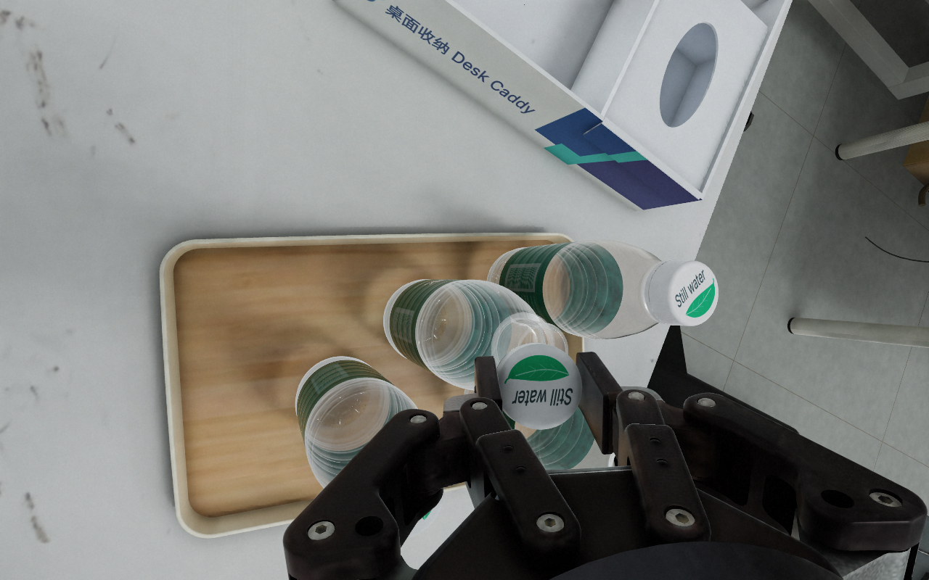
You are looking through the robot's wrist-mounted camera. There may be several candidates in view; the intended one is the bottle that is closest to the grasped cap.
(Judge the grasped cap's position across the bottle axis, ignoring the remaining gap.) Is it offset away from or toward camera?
Toward
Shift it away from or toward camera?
Away
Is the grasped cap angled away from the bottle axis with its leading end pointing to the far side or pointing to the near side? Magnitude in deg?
Far side, 23 degrees
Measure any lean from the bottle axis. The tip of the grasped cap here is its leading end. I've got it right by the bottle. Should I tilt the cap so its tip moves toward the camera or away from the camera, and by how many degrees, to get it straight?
Tip toward the camera, 23°
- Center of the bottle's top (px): (542, 352)
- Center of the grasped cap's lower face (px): (534, 383)
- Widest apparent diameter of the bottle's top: 61 px
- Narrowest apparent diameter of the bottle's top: 52 px
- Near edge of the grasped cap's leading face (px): (495, 371)
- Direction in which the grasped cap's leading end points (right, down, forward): [0.00, 0.12, 0.99]
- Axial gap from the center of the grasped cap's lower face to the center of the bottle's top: 11.0 mm
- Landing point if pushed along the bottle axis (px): (521, 378)
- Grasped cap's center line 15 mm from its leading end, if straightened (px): (554, 391)
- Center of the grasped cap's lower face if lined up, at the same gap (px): (556, 356)
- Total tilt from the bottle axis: 23 degrees
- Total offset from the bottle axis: 14.4 mm
